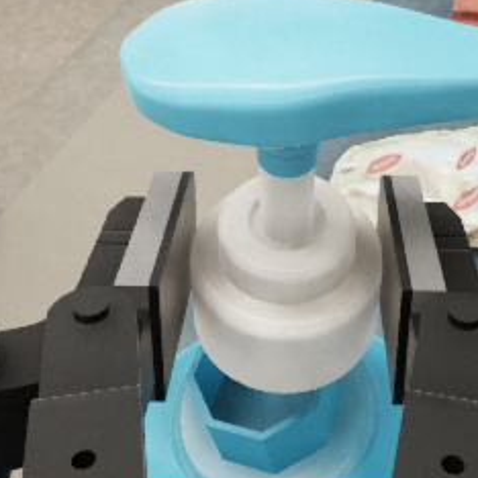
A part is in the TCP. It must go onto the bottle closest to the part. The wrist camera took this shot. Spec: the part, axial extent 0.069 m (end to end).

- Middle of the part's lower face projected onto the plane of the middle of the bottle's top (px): (296, 342)
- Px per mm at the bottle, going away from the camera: 4.5
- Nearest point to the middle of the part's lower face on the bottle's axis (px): (247, 332)

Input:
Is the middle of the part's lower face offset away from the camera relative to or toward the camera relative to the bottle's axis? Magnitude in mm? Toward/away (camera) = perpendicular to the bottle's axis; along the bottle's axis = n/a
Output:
Away, 2 mm
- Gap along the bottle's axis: 13 mm
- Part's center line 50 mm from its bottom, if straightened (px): (237, 130)

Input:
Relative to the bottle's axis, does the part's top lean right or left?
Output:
Right

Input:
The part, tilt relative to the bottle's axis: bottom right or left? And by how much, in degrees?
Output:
Left, 9 deg
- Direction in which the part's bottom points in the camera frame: [-0.03, 0.75, 0.66]
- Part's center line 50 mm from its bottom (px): (287, 124)
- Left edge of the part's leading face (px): (196, 330)
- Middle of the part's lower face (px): (286, 307)
